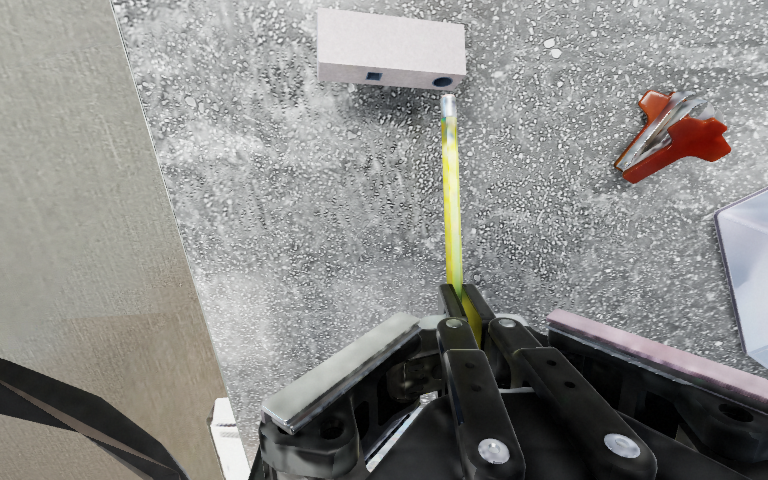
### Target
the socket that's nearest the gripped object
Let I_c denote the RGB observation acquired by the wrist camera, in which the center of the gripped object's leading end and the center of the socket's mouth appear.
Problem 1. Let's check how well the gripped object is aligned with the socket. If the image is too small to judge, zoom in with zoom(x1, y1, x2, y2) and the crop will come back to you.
zoom(380, 50, 500, 170)
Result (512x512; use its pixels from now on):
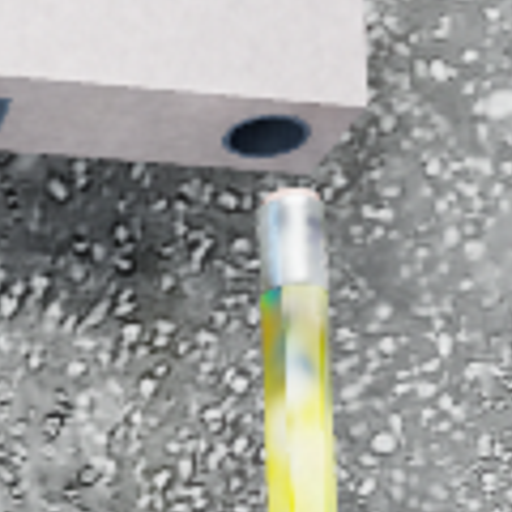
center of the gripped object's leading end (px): (287, 197)
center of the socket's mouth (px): (266, 136)
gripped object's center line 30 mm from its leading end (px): (296, 456)
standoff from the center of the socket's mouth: 8.4 mm
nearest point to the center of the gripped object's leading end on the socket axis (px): (269, 207)
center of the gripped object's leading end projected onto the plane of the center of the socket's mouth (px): (284, 126)
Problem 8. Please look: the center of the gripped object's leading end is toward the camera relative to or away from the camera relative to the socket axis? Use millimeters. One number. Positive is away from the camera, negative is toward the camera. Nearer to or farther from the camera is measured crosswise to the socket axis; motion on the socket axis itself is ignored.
-2.0
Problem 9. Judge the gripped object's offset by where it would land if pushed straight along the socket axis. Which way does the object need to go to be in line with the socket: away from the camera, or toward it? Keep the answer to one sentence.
It needs to go away from the camera.
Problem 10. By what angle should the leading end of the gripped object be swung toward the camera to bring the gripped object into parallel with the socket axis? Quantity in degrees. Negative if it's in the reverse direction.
-1
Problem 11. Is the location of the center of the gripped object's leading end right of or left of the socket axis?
right
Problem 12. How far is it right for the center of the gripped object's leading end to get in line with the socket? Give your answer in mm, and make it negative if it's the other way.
-2.1
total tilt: 1°
